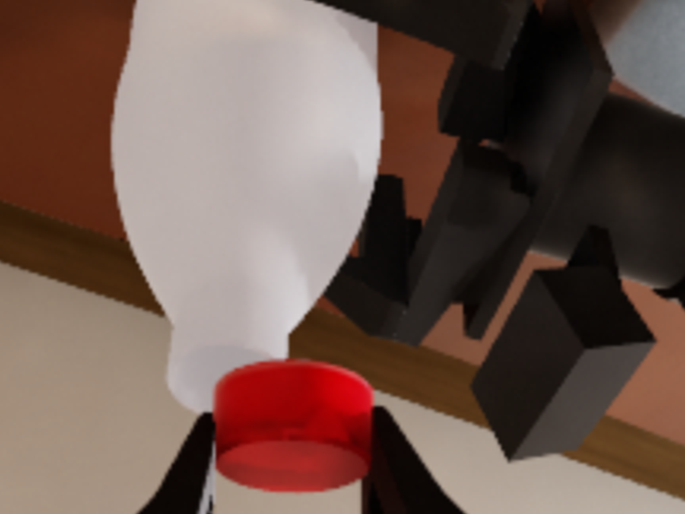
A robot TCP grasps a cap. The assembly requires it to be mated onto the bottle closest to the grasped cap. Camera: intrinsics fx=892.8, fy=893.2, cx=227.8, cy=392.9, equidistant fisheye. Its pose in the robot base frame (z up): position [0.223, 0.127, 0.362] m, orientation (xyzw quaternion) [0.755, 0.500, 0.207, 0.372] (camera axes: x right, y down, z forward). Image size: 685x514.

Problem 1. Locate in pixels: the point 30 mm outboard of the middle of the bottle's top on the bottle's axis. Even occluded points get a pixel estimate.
[216, 505]

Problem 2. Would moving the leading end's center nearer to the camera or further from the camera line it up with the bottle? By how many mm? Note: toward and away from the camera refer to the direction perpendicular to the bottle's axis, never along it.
6 mm further

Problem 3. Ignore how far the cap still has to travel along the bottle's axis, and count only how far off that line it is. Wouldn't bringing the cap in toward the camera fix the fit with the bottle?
No

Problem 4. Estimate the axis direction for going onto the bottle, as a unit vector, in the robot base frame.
[0.00, 0.00, -1.00]

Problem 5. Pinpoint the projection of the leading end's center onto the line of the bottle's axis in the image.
[224, 409]

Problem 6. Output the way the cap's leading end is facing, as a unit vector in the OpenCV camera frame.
[0.05, -0.91, 0.42]

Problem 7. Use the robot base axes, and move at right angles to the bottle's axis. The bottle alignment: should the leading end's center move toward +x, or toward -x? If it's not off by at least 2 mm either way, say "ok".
ok

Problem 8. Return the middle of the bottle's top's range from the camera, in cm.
18.3 cm

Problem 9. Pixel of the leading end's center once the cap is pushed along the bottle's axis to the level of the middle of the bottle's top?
[293, 367]

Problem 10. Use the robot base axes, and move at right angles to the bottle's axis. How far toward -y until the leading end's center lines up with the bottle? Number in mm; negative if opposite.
15

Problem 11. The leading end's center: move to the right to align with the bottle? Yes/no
no

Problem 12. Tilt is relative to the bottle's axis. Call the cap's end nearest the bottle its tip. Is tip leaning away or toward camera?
toward

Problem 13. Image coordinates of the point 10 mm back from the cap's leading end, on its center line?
[292, 442]

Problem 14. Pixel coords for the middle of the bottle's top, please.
[226, 382]

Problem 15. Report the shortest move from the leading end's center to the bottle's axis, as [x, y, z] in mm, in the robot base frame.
[-0.6, -14.6, 0.0]

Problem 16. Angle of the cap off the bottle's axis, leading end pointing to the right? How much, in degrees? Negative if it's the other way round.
0

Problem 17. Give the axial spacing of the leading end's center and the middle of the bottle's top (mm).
7

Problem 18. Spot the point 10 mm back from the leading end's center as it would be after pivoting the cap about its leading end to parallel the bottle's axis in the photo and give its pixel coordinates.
[292, 435]

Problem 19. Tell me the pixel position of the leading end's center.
[293, 394]

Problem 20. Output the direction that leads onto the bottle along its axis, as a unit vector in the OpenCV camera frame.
[0.06, -0.77, 0.64]
